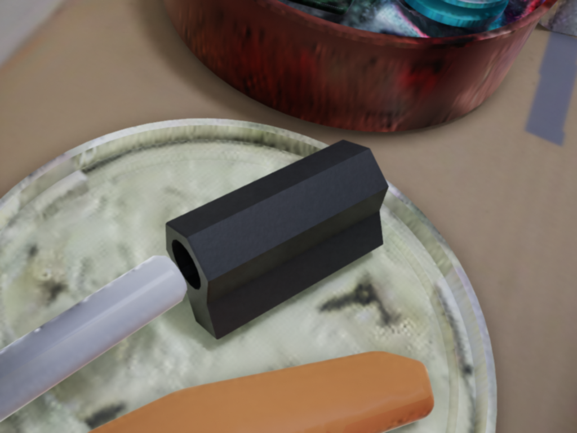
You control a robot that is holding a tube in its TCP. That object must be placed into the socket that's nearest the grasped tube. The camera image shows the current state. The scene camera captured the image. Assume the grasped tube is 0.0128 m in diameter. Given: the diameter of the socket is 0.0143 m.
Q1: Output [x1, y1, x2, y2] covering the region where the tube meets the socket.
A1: [0, 103, 330, 433]
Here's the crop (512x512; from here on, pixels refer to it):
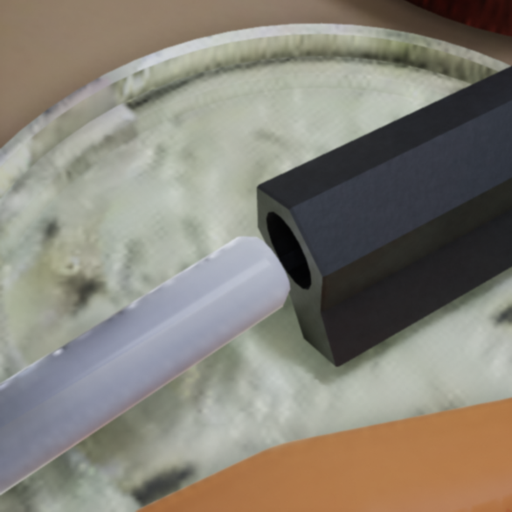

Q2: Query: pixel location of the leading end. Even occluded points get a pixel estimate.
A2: [270, 264]

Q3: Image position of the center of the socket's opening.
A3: [288, 250]

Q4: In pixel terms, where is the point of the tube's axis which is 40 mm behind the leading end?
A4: [37, 414]

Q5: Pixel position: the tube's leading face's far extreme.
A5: [261, 269]

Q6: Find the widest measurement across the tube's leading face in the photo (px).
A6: 77 px

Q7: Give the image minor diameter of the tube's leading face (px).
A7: 22 px

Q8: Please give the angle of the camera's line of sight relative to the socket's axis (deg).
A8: 73.4 degrees

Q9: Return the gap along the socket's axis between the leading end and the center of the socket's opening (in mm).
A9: 5.8 mm

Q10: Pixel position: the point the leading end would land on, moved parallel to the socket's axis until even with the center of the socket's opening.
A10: [302, 248]

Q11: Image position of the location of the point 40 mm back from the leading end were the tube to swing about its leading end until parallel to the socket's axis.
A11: [23, 391]

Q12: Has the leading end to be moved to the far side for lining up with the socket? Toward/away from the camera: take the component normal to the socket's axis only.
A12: yes

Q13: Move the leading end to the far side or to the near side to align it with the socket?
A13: far side

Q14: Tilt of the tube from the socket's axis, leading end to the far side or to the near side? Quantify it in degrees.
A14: far side, 1.0 degrees

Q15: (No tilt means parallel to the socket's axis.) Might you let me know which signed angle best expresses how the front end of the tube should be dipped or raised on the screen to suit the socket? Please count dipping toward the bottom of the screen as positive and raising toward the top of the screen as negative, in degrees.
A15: +5.5°

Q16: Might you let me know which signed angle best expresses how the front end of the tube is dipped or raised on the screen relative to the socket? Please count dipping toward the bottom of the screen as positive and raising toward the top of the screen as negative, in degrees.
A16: -5.5°
